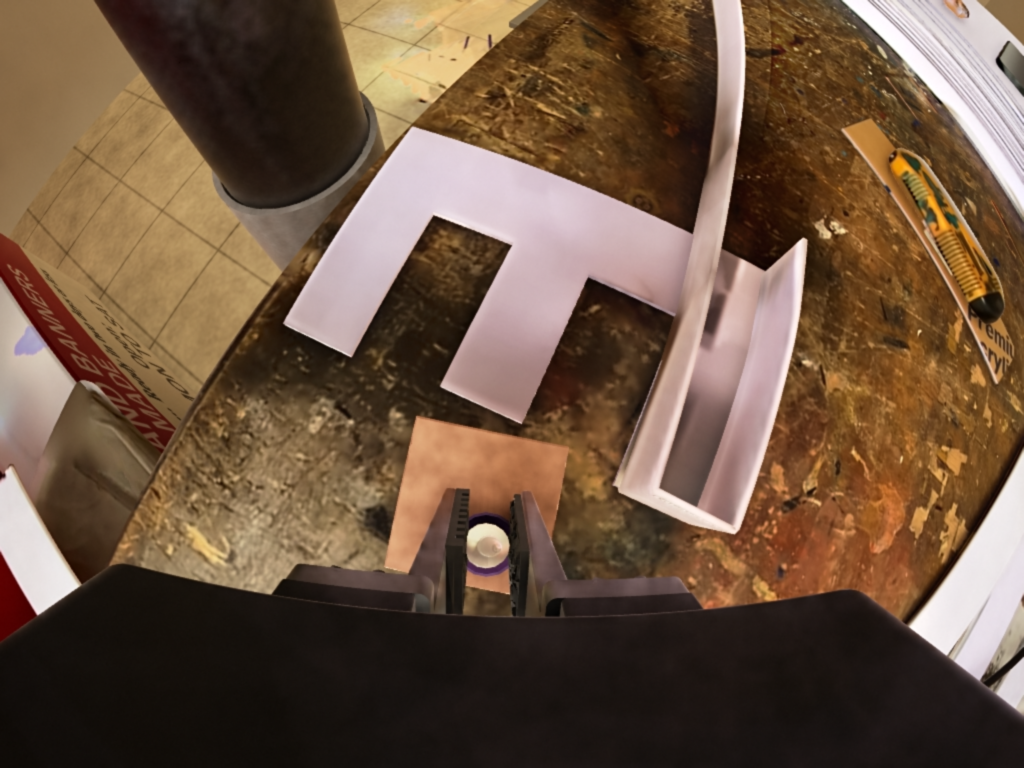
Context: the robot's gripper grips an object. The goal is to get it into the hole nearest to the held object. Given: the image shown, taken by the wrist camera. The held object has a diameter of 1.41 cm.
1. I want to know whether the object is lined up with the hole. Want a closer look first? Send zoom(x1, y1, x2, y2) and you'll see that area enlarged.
zoom(420, 490, 540, 610)
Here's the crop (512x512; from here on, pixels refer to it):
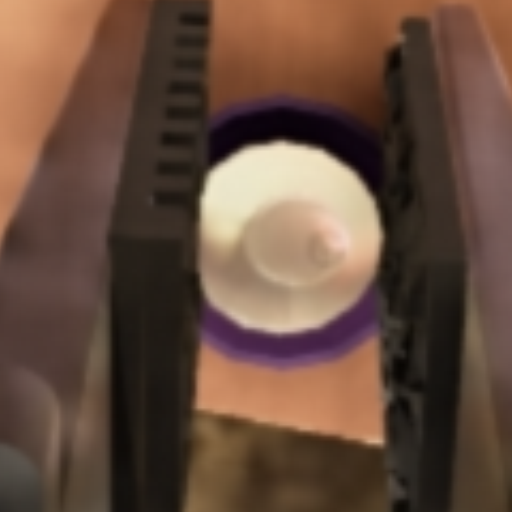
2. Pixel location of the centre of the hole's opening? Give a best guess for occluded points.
x=283, y=233
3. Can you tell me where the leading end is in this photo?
x=281, y=237
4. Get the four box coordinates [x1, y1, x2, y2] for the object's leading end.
[183, 141, 378, 333]
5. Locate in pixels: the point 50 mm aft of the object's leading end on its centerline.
x=302, y=243
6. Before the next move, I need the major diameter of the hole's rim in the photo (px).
258 px
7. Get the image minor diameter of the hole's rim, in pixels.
247 px
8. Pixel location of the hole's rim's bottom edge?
x=283, y=359
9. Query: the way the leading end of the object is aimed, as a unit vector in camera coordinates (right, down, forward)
[-0.07, 0.31, 0.95]
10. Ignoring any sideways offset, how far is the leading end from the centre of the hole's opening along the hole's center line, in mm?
Can't tell exactly from nearly end-on: roughly 0 to 17 mm. A side view would settle it.
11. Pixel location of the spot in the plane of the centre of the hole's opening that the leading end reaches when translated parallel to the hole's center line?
x=281, y=233
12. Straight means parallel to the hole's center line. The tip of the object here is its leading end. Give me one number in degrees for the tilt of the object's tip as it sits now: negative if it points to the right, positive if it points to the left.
+2°
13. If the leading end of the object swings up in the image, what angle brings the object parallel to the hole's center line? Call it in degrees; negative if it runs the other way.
5
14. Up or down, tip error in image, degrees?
Down 5°
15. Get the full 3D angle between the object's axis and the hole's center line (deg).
6°
